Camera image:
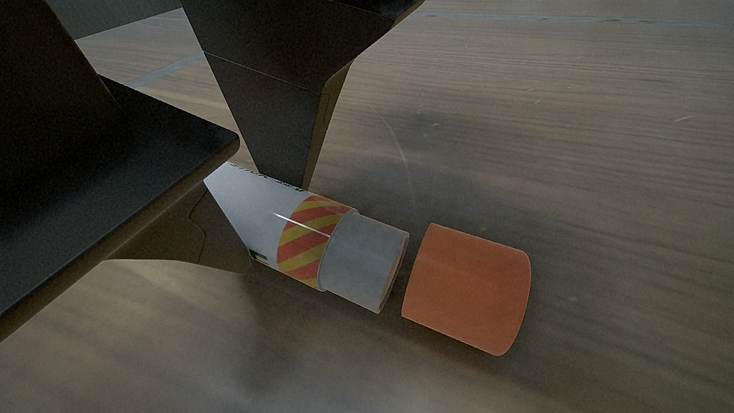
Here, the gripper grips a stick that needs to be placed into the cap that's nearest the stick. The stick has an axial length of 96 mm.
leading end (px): (394, 272)
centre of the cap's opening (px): (417, 268)
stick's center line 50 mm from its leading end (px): (257, 214)
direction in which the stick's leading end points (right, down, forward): [0.91, 0.33, -0.27]
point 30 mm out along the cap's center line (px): (328, 235)
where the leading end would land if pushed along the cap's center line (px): (414, 279)
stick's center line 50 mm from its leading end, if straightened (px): (261, 221)
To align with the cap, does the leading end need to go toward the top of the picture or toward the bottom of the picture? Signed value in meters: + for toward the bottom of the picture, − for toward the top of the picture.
-0.003
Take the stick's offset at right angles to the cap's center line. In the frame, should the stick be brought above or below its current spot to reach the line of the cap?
Above
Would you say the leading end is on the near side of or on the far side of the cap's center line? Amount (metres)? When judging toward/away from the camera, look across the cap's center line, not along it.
Unclear from this view: somewhere between 0.003 m to the near side and 0.010 m to the far side. I'd look again from closer, or from another side.
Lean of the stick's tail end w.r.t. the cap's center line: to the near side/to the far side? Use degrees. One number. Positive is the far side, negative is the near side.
-4
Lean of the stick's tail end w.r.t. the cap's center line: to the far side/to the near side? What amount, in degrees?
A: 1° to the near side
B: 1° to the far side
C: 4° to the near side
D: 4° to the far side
C
